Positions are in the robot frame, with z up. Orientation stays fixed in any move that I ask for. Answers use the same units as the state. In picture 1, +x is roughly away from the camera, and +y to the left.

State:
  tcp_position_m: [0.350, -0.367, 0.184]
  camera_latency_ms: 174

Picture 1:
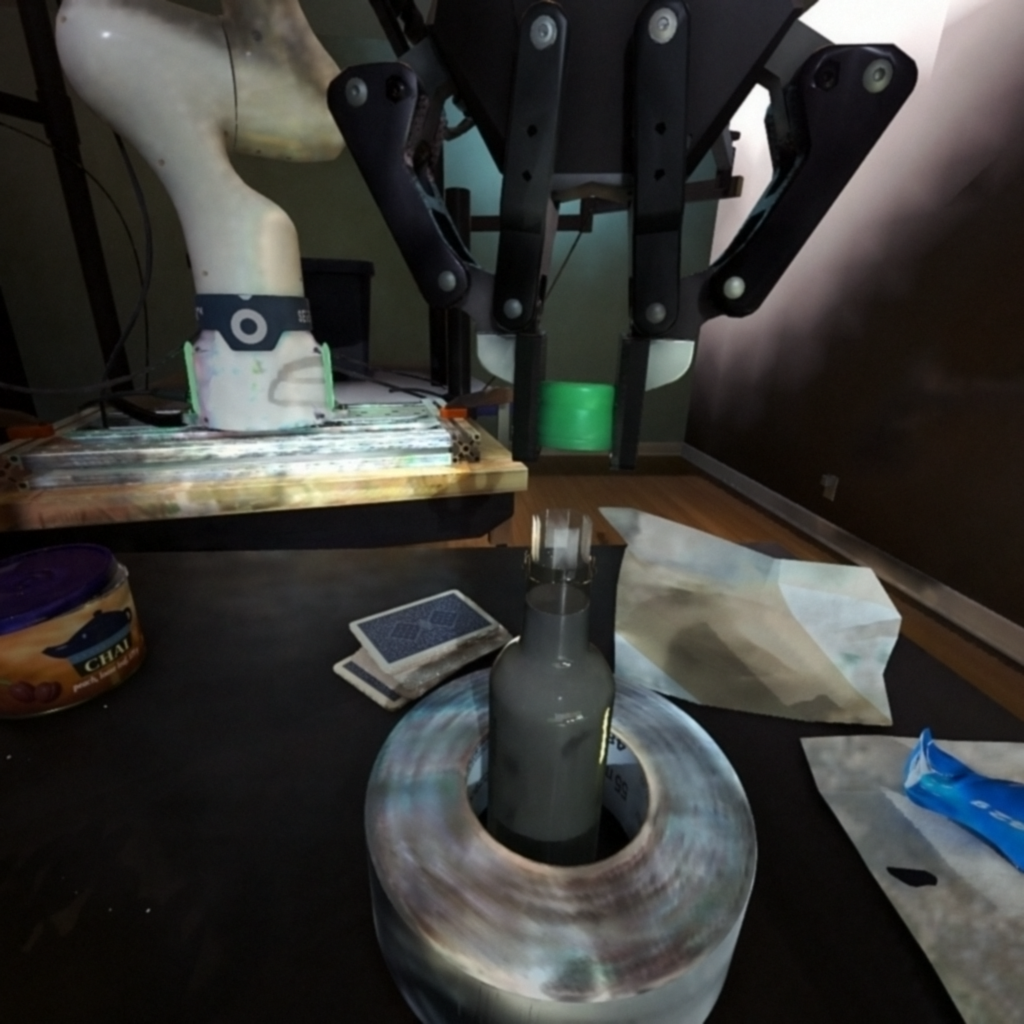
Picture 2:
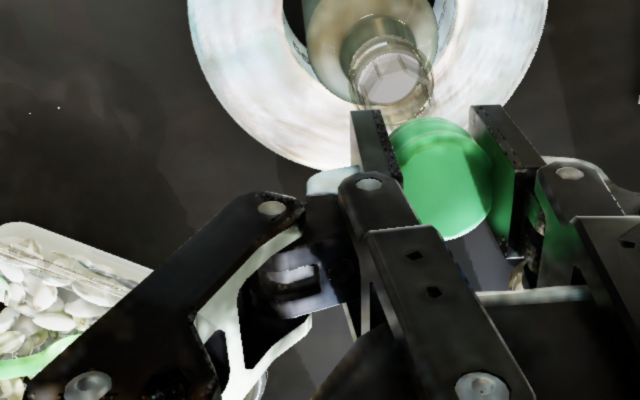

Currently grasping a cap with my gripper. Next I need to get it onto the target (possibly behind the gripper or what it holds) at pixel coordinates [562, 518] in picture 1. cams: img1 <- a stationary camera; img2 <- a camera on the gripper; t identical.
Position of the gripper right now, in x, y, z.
[0.350, -0.367, 0.184]

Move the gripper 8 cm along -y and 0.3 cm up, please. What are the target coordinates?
[0.350, -0.447, 0.187]

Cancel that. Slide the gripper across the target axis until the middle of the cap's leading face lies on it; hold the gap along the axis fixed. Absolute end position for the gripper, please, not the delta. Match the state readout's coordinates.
[0.356, -0.365, 0.184]
